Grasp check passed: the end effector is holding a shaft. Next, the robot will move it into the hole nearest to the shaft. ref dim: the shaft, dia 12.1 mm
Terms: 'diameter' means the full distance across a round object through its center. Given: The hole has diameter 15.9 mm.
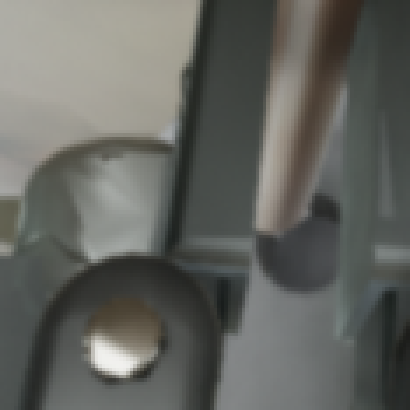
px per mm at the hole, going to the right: 6.2
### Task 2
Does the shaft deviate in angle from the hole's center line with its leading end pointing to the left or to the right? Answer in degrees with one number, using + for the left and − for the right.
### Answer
12
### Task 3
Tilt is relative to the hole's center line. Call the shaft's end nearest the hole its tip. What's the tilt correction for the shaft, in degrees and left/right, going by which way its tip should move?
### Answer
12° right
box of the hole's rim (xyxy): [254, 190, 352, 292]
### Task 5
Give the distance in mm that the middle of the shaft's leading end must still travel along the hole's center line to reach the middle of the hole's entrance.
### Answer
Can't tell exactly when looking along the axis: probably 0 to 16 mm. A side view would help.
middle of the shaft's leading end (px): (271, 196)
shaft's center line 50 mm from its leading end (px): (304, 32)
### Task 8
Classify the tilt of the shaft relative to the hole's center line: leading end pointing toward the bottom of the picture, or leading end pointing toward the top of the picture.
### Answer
down
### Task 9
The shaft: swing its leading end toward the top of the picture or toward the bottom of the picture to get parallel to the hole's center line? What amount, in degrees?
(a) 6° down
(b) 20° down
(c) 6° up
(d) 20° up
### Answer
c
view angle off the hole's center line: 14°
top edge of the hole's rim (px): (304, 190)
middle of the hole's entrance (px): (303, 240)
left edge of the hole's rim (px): (254, 241)
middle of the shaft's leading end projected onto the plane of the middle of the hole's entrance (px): (280, 214)
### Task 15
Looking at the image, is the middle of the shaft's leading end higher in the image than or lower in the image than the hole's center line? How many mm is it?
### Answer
higher, 4.3 mm
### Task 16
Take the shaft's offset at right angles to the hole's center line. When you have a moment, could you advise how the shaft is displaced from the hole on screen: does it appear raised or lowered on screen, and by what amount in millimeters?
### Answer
Raised, 4.3 mm
